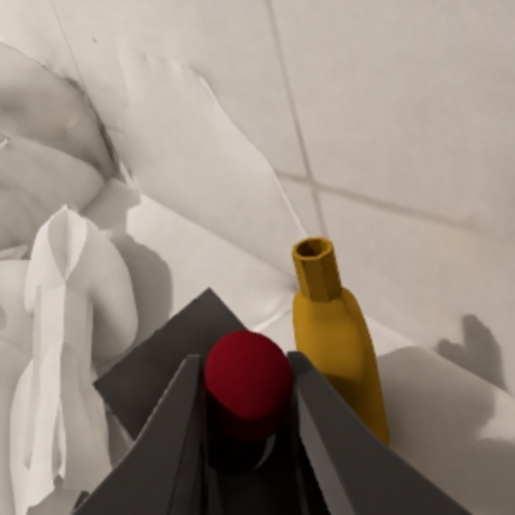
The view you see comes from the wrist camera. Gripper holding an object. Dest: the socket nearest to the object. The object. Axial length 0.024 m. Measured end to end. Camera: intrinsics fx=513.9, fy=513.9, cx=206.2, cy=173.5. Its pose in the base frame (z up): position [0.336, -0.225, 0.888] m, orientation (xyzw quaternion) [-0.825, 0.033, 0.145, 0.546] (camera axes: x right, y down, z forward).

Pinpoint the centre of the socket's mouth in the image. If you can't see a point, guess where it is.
[229, 422]

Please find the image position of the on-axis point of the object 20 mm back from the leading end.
[256, 377]

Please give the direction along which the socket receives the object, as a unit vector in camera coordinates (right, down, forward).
[-0.04, 0.55, 0.84]

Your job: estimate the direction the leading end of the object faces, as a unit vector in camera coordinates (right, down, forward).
[-0.03, 0.52, 0.85]

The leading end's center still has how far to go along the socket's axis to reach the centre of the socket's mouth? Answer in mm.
Hard to tell when looking along the axis: about 0 to 6 mm. A side view would help.

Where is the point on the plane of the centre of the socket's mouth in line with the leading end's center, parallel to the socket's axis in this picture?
[244, 398]

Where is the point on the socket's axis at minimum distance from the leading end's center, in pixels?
[230, 419]

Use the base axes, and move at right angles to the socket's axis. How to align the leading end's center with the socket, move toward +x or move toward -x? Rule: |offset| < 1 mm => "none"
-x

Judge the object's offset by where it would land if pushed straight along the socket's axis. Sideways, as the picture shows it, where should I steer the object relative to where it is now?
Further left

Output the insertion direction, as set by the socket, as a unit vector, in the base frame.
[-0.32, 0.54, -0.78]

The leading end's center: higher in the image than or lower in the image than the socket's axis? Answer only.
Higher

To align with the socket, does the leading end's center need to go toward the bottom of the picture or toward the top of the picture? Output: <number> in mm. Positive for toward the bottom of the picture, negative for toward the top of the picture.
4.7

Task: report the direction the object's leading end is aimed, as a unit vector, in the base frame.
[-0.31, 0.56, -0.77]

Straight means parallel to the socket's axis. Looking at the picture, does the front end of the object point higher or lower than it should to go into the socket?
higher

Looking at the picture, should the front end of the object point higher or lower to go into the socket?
lower
